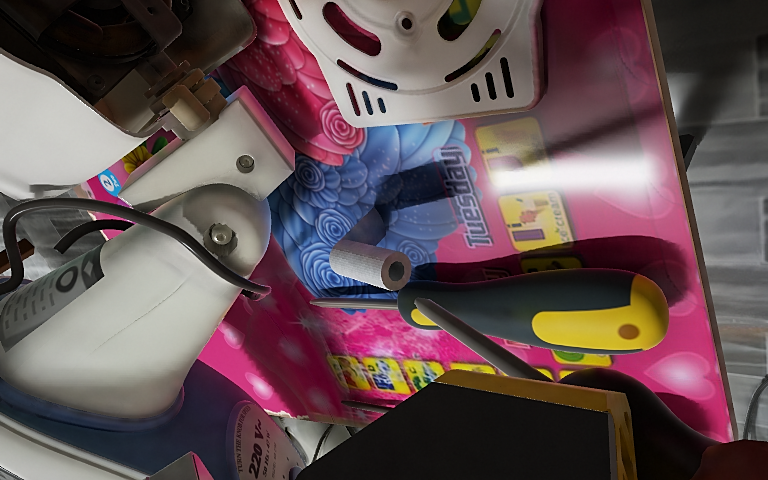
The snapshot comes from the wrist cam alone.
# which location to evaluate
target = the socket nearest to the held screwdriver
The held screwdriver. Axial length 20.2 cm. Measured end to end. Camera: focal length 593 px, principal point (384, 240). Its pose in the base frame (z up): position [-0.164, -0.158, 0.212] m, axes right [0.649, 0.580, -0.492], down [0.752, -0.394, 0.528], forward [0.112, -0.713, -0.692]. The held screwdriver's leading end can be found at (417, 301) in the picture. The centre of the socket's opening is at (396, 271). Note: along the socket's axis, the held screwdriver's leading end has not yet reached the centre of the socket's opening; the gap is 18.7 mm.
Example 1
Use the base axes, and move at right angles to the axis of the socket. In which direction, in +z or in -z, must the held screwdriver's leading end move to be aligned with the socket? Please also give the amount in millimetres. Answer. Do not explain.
-z, 7 mm
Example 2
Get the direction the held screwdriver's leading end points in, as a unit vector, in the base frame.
[-0.36, -0.78, -0.52]
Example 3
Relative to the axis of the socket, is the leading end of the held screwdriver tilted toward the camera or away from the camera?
Away
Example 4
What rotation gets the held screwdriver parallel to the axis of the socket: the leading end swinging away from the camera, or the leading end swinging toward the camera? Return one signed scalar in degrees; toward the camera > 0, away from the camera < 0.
9.6
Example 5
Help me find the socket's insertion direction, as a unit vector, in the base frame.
[-0.40, -0.86, -0.31]
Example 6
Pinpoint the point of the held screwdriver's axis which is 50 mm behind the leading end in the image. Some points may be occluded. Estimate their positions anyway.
(492, 352)
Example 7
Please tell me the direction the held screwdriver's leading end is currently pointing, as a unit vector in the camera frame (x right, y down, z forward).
[-0.43, -0.24, 0.87]
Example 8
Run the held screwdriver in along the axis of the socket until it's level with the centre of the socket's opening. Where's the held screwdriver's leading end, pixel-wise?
(388, 291)
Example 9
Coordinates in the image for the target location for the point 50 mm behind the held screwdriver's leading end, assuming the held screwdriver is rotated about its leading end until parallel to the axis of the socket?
(518, 332)
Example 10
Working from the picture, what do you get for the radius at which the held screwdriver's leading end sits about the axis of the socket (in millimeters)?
9 mm
